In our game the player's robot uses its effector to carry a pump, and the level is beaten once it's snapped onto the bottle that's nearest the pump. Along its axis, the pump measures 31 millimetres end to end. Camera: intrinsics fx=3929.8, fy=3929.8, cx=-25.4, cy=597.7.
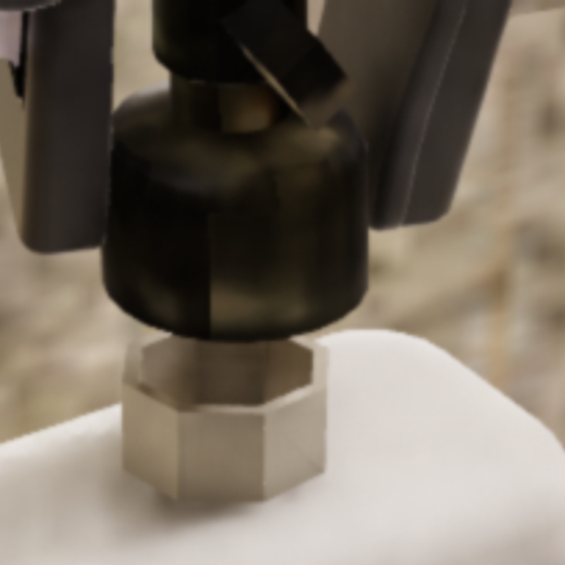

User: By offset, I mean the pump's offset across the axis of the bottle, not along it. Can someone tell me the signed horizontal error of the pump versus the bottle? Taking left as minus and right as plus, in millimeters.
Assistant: +0.7 mm

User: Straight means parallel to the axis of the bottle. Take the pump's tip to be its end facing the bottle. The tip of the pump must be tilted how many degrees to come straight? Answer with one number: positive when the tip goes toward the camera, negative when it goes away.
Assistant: -2°

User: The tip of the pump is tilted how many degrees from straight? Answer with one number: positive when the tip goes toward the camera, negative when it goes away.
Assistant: +2°

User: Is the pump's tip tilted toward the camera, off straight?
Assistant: Yes.

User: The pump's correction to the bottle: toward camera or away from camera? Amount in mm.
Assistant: Away from camera, 1.7 mm.

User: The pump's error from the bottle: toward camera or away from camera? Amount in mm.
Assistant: Toward camera, 1.7 mm.

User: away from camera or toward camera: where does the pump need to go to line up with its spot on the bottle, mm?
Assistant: away from camera, 1.7 mm
